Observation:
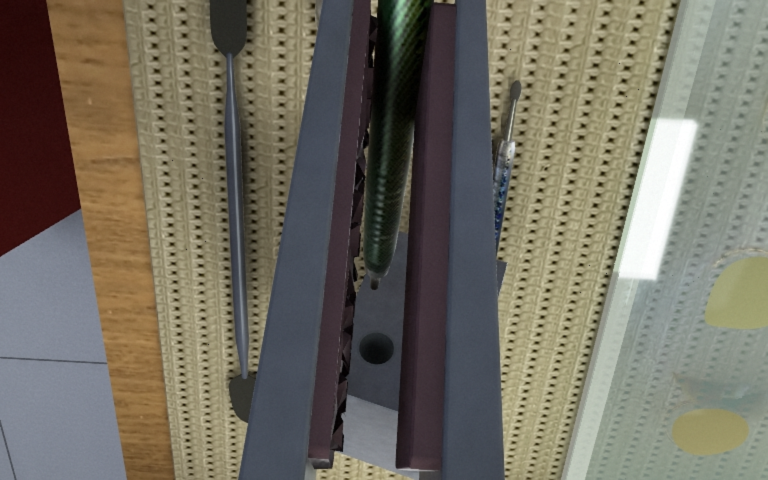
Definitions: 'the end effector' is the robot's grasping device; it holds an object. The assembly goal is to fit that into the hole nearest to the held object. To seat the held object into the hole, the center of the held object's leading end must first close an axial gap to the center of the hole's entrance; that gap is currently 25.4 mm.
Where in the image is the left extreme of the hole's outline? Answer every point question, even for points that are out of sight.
(359, 347)
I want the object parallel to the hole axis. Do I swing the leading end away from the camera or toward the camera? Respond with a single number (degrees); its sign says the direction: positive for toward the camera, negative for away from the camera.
1
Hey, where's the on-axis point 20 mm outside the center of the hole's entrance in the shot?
(379, 308)
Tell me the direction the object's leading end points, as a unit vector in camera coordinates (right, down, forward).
[-0.06, 0.57, 0.82]
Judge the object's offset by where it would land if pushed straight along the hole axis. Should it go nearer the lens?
Yes
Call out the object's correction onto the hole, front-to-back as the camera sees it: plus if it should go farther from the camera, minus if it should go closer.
-2.1 mm
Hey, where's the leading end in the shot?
(374, 287)
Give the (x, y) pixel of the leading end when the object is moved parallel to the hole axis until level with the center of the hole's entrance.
(371, 340)
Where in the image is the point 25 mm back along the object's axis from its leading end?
(381, 219)
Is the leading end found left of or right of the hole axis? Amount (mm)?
1.5 mm left
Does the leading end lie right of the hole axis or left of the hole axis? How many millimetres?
1.5 mm left
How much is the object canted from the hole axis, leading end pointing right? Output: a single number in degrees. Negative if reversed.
-1
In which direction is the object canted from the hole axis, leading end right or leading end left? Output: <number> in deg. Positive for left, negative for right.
1
